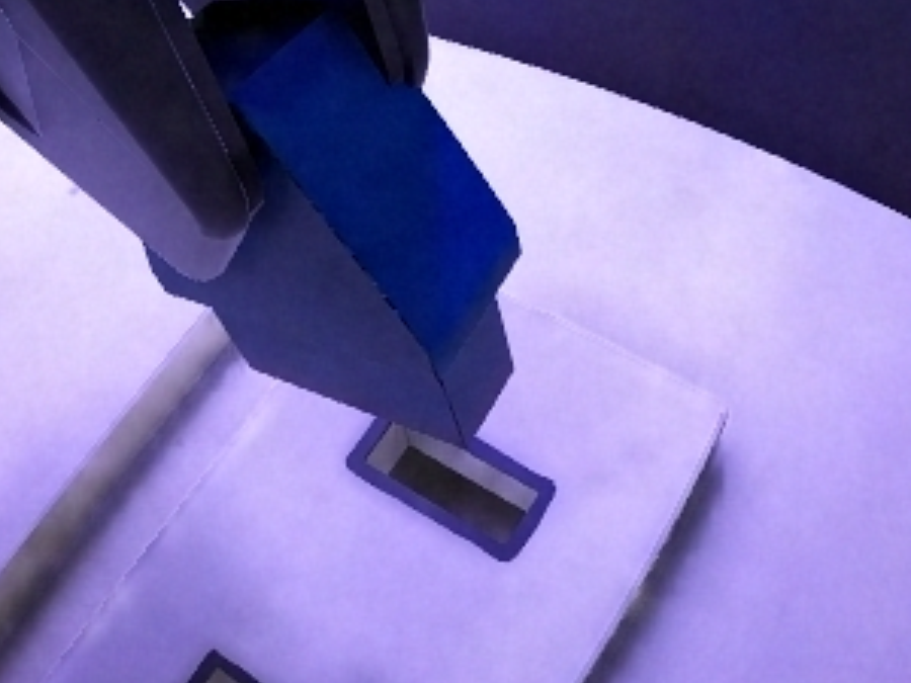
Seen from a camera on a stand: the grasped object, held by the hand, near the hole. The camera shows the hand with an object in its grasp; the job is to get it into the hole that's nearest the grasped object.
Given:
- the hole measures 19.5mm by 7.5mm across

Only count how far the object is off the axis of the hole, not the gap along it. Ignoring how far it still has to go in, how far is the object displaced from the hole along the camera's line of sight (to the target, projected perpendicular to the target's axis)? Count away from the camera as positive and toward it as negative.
-4.1 mm

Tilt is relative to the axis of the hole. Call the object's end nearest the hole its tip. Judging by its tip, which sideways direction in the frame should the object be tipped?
Left

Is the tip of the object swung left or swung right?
It's swung right.

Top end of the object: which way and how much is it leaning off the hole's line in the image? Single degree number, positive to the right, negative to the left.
-4°

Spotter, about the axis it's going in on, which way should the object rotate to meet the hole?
Clockwise

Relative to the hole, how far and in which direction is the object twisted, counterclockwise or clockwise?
It's twisted 5° counterclockwise.

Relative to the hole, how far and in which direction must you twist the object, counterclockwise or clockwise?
Twist it 5° clockwise.

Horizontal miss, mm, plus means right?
-3.6 mm

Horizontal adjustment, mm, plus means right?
3.6 mm

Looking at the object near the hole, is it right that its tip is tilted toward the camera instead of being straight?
Yes

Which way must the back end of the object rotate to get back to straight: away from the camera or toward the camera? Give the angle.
Toward the camera, 12°

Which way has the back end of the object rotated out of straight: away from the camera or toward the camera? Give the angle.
Away from the camera, 12°
